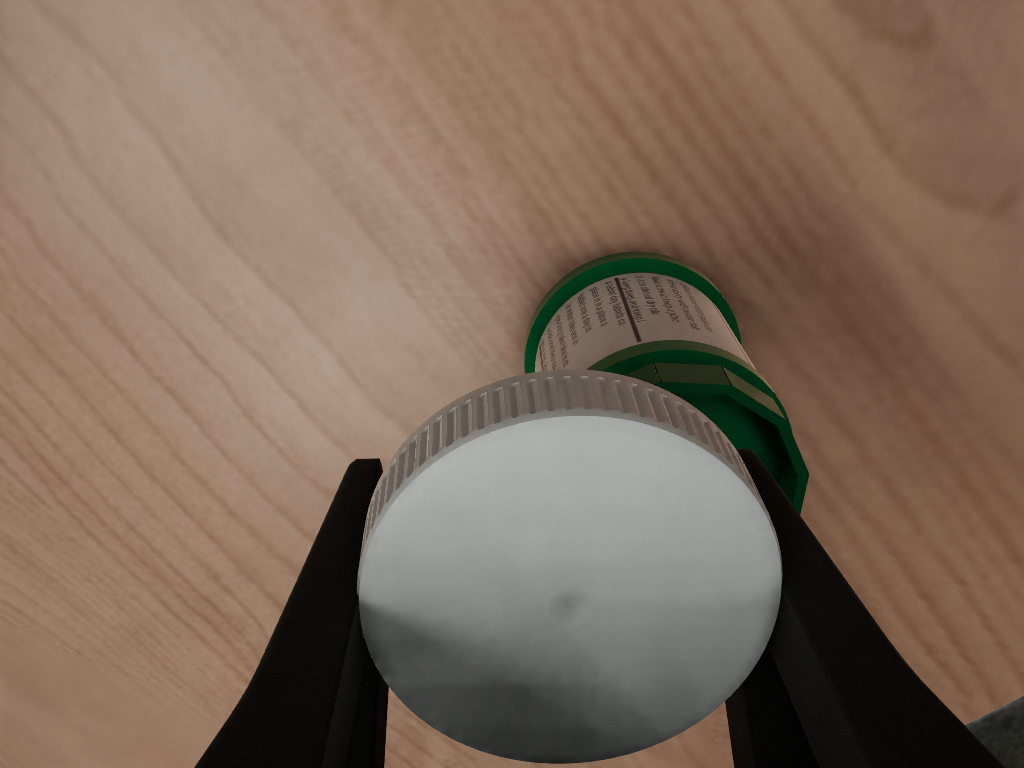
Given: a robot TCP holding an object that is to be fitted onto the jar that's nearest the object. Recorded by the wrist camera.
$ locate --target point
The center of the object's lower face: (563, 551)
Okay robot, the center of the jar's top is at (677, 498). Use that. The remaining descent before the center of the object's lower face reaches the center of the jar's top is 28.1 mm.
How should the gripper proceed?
Move the object 14 mm to the right and 15 mm away from the viewer. Then slide it straight on.

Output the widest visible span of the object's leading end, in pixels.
397 px

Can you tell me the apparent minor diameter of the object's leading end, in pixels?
332 px

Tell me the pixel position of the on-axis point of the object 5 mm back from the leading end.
(567, 580)

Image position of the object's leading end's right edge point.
(758, 506)

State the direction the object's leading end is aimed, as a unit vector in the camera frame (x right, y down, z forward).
[-0.04, -0.41, 0.91]

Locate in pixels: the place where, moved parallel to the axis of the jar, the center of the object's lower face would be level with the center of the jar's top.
(548, 426)

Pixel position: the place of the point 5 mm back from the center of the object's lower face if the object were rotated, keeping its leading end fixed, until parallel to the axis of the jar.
(566, 580)
